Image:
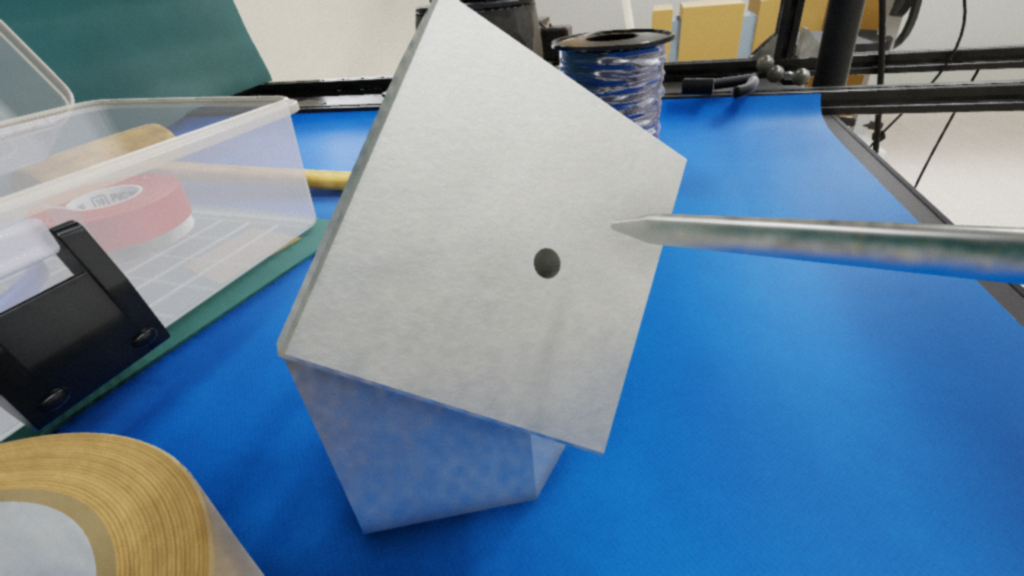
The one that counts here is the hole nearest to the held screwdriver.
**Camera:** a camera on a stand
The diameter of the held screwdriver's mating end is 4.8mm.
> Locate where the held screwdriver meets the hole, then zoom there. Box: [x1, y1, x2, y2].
[490, 70, 800, 380]
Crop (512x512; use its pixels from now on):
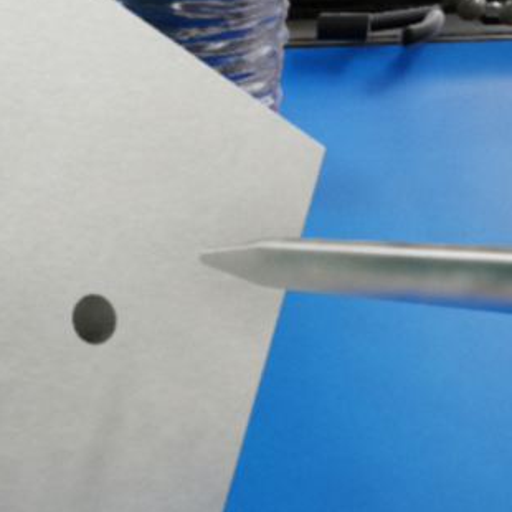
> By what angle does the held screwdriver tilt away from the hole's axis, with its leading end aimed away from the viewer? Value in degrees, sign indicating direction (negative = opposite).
-2
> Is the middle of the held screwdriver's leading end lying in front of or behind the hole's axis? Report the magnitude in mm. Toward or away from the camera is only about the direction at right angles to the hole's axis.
8 mm behind
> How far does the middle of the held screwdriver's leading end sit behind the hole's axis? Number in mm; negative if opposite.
8
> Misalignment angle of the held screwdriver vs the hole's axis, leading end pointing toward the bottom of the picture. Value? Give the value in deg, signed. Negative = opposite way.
-12
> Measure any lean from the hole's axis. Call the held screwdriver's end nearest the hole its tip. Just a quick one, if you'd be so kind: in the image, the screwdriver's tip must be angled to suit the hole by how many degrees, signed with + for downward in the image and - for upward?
+12°
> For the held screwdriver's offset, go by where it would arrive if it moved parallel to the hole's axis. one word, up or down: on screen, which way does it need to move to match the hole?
down
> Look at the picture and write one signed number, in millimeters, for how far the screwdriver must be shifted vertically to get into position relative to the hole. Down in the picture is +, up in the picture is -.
+4 mm
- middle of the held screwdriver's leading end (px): (204, 257)
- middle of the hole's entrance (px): (94, 319)
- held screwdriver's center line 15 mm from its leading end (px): (321, 265)
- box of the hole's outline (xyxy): [72, 294, 116, 344]
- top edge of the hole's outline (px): (89, 294)
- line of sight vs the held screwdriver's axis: 43 degrees
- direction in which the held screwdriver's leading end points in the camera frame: [-0.51, -0.16, 0.85]
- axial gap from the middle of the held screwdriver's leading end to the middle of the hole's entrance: 10 mm
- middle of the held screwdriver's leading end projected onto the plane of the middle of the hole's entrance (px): (148, 271)
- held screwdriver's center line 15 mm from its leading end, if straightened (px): (314, 231)
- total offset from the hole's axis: 9 mm
